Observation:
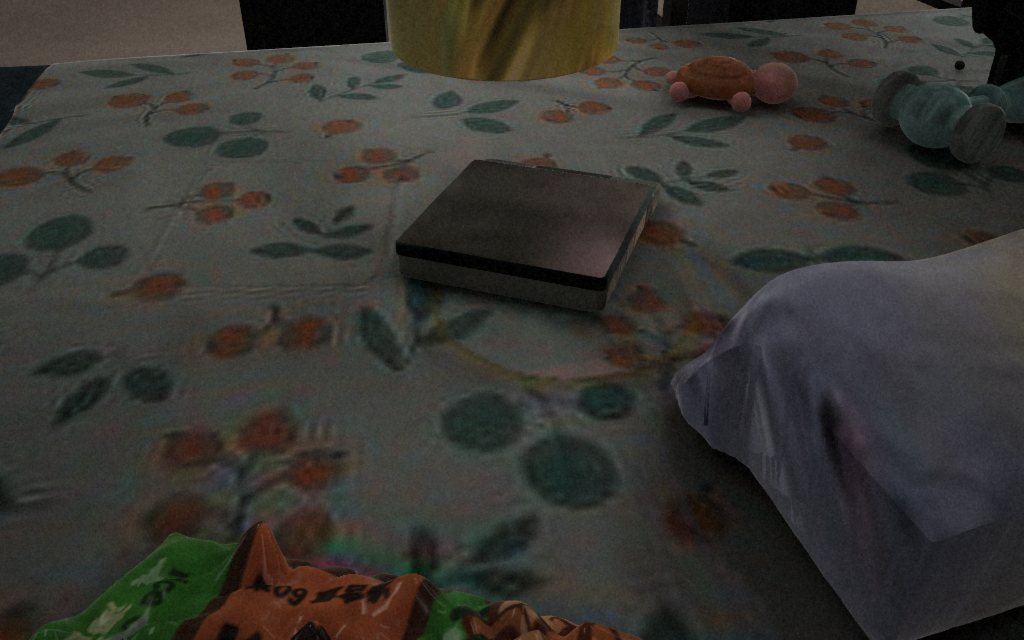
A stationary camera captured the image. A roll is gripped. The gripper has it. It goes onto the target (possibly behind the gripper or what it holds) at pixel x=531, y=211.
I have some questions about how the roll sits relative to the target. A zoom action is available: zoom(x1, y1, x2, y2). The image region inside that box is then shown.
zoom(110, 0, 690, 580)
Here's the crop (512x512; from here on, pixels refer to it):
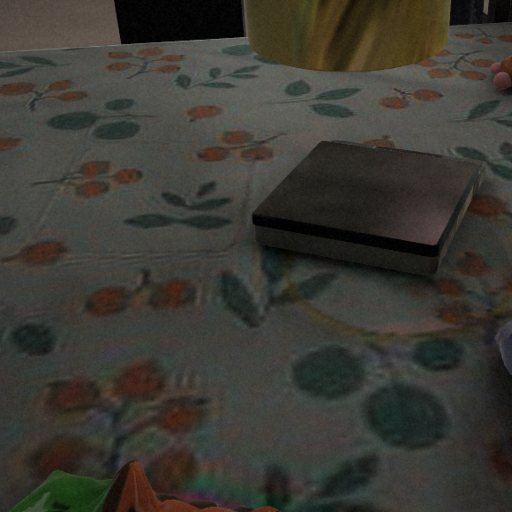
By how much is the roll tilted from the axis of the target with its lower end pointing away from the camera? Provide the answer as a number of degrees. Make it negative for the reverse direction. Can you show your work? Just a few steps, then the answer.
If it were straight, the roll would be seen about 73° from end-on
It's seen about 73° from end-on
Its rear end leans 73 - 73 = 0°
Answer: 0
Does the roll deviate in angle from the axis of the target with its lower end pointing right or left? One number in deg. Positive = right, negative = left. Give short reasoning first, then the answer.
Lower end at x=348, y=37
10 mm back along its center line: x=348, y=17
If it were straight, that would be at x=348, y=17
The difference has a component of 0.1 px left
At about 2.01 px/mm, that's 0.1 / 2.01 = 0.0 mm
Its rear end leans asin(0.0 / 10) = 0° that way
Answer: 0
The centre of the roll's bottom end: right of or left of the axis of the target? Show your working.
Lower end at x=348, y=37, target at x=371, y=186
Gap along the axis ≈ 72.9 mm
Pushed straight on, it lands at x=349, y=169
Its miss has a component of 22.9 px left
Scale that way ≈ 1.84 px/mm
Offset = 22.9 / 1.84 = 12.4 mm
Answer: left
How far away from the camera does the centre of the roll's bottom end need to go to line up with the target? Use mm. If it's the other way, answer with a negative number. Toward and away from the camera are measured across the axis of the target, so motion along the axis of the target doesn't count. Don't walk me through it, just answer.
-20.9
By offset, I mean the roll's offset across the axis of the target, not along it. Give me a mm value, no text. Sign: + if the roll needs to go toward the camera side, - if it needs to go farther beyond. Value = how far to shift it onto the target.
20.9
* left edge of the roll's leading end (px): x=249, y=38
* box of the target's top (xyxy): [248, 139, 481, 247]
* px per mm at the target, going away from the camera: 0.9
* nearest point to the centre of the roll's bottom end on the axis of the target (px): x=373, y=50
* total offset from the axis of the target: 24.3 mm
